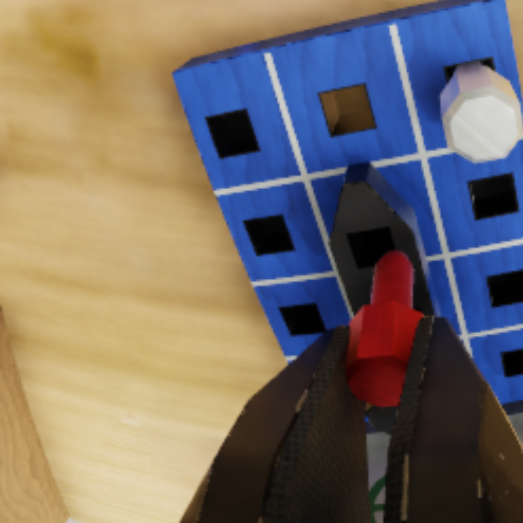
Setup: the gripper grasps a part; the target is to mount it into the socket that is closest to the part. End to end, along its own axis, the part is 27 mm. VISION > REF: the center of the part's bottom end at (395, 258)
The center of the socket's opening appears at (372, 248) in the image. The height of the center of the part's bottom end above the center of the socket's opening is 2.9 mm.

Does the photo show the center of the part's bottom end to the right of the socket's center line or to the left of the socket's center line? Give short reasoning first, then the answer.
Leading end at (395, 258), socket at (372, 248)
Gap along the axis ≈ 2.9 mm
Pushed straight in, it lands at (395, 249)
Its miss has a component of 22.9 px to the right
Scale that way ≈ 5.81 px/mm
Offset = 22.9 / 5.81 = 3.9 mm
Answer: right
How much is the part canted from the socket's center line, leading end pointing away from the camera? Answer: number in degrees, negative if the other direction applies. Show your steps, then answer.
If it were straight, the part would be seen about 35° from end-on
It's seen about 41° from end-on
Its tail end leans 41 - 35 = 6° further from the camera, so its leading end points nearer to the camera
Answer: -6
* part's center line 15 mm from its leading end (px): (389, 323)
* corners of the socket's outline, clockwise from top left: (345, 233), (389, 226), (399, 262), (357, 269)
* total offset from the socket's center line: 3.9 mm
